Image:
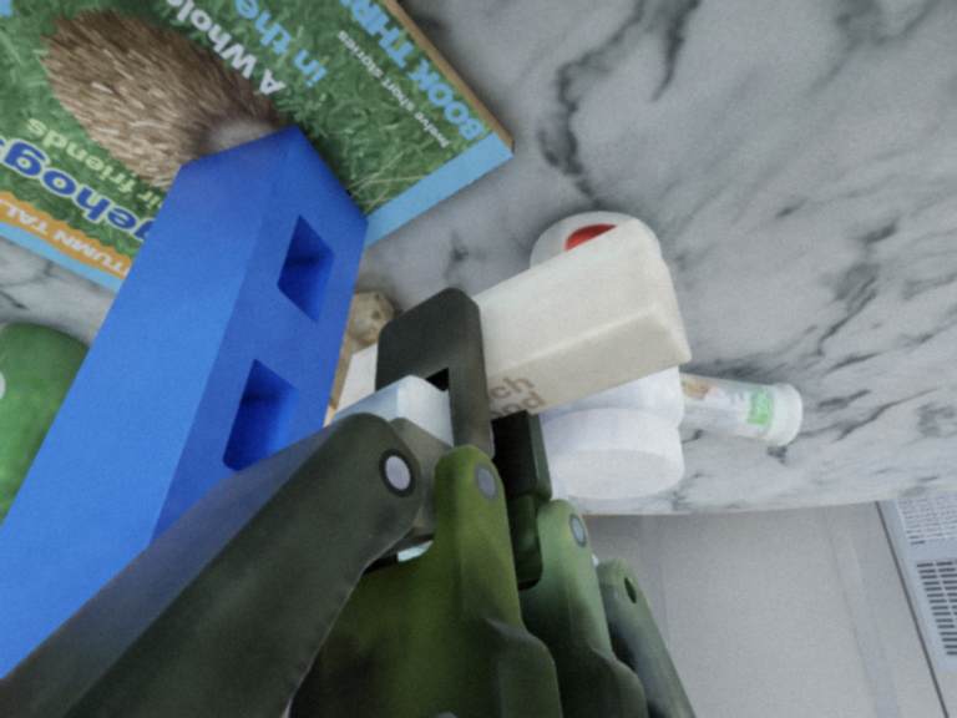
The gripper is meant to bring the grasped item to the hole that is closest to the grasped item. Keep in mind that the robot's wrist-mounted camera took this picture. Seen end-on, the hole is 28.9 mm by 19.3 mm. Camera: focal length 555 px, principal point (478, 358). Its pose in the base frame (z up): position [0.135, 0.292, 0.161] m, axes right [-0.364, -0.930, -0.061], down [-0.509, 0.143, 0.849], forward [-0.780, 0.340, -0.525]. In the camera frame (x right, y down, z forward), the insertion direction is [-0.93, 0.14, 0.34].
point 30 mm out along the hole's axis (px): (364, 410)
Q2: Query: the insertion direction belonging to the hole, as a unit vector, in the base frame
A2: [0.00, 1.00, 0.00]
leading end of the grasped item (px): (363, 410)
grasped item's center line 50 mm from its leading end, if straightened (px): (568, 383)
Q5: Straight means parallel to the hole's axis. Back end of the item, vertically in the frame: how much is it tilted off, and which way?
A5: 13°, up
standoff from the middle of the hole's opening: 2.95 cm
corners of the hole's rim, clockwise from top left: (254, 357), (300, 391), (275, 490), (220, 463)
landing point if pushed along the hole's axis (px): (265, 423)
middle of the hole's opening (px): (264, 423)
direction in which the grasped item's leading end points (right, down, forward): [-0.80, 0.37, 0.48]
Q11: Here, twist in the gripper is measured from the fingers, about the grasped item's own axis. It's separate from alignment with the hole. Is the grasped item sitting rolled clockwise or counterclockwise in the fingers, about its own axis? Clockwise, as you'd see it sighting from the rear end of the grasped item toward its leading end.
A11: clockwise
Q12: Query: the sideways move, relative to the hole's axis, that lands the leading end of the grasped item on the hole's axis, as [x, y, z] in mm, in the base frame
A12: [0.2, 0.0, 0.3]
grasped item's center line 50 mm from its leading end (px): (540, 328)
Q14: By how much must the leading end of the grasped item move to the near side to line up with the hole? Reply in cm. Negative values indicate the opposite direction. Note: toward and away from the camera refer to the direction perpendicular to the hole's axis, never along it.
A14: 0.03
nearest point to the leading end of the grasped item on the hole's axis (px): (363, 411)
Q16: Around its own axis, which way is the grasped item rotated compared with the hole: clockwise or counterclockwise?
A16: clockwise
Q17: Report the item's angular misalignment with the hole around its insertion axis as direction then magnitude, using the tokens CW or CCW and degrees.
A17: CW 9
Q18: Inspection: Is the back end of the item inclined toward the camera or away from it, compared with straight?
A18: The back end is inclined 11° toward the camera.
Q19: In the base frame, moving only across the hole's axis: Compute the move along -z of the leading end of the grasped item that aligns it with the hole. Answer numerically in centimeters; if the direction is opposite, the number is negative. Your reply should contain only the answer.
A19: -0.03
